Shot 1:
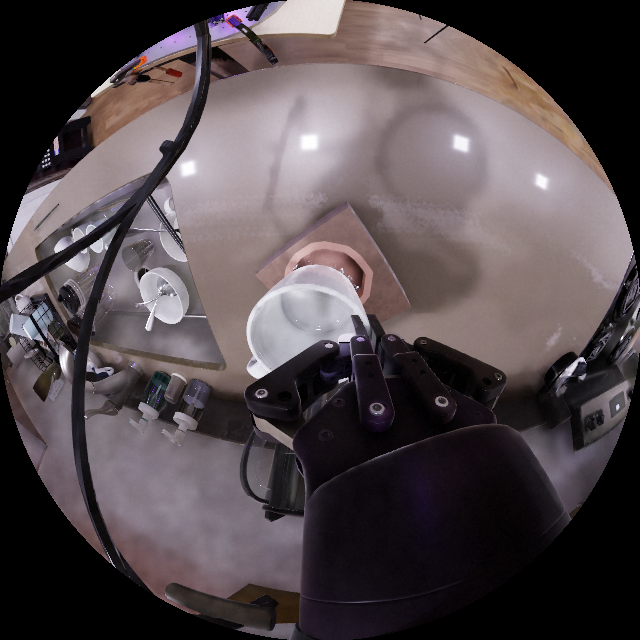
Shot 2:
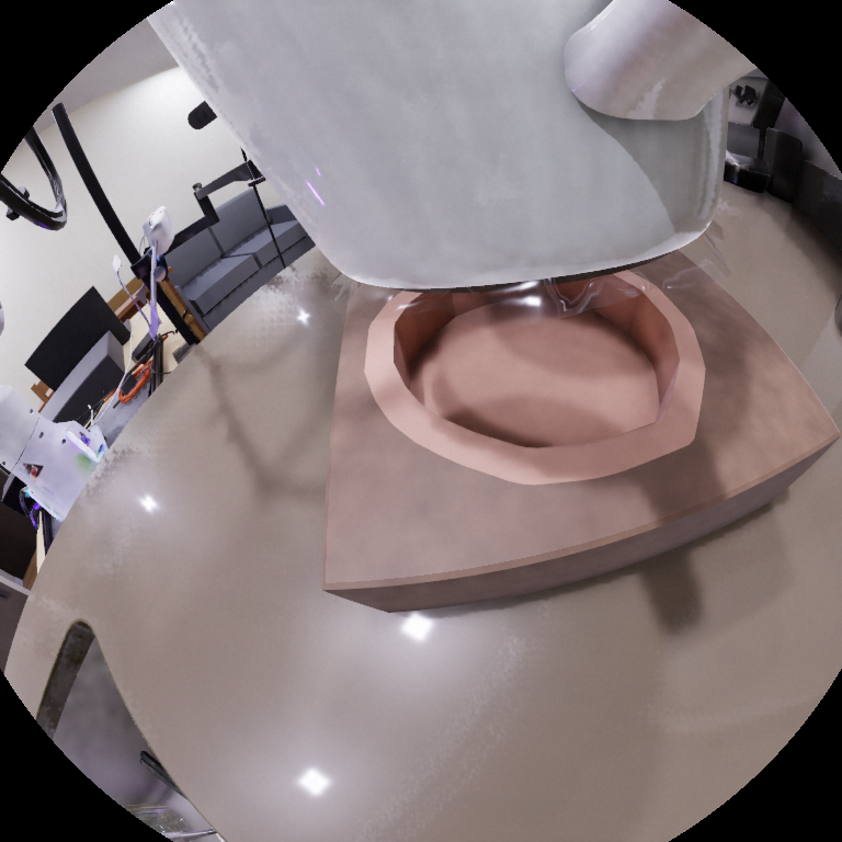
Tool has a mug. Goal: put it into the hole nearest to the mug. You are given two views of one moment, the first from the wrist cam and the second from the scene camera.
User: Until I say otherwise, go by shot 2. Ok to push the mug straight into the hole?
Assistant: Not yet. Swing the mug's tail end 8° right, pivoting on its leading end. Move the mug 0.0033 m right and 0.0076 m farther from the camera. Then slide it straight in.
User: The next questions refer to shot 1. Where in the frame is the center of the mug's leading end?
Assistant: (317,300)
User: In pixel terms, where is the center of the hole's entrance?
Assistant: (328,284)
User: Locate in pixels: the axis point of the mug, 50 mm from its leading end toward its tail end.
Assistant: (311,329)
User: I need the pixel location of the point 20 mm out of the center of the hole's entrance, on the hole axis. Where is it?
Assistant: (327,294)
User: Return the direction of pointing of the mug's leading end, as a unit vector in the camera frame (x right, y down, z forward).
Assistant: [0.08, -0.52, 0.85]
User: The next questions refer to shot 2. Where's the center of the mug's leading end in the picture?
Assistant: (522,213)
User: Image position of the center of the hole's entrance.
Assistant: (539,320)
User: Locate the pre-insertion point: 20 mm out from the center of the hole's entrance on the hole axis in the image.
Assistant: (539,254)
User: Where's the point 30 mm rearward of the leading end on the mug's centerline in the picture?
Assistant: (479,71)
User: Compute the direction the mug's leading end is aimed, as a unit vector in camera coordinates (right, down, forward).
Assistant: [0.33, 0.63, 0.71]
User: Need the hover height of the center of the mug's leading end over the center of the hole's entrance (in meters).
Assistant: 0.0329 m
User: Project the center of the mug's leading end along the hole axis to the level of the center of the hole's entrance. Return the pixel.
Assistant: (526,337)
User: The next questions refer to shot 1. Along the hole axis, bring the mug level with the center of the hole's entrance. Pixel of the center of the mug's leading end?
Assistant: (320,283)
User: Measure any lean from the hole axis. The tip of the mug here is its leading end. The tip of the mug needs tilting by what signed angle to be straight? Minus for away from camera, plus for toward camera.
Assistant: +8°
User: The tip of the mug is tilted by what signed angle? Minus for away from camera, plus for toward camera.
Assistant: -8°
